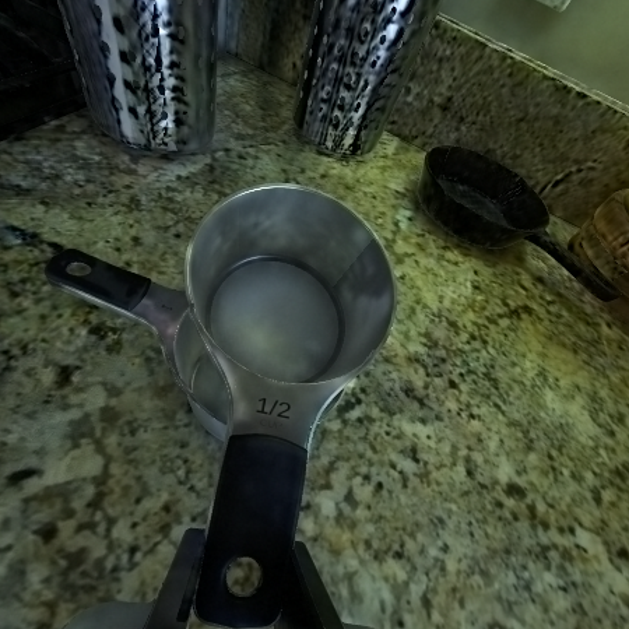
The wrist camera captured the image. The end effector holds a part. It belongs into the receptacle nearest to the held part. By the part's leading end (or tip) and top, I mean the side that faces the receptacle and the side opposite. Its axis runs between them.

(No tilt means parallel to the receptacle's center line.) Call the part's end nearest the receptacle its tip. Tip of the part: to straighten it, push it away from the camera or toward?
Toward

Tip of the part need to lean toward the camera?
Yes

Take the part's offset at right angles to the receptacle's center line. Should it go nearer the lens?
Yes
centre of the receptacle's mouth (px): (266, 347)
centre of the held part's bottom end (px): (276, 322)
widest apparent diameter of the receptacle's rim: 176 px
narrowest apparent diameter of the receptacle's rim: 145 px
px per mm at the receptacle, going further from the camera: 1.7
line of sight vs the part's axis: 26°
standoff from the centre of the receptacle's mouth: 12.2 mm
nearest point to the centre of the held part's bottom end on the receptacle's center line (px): (272, 332)
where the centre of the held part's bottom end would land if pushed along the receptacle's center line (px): (270, 337)
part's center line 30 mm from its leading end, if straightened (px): (296, 267)
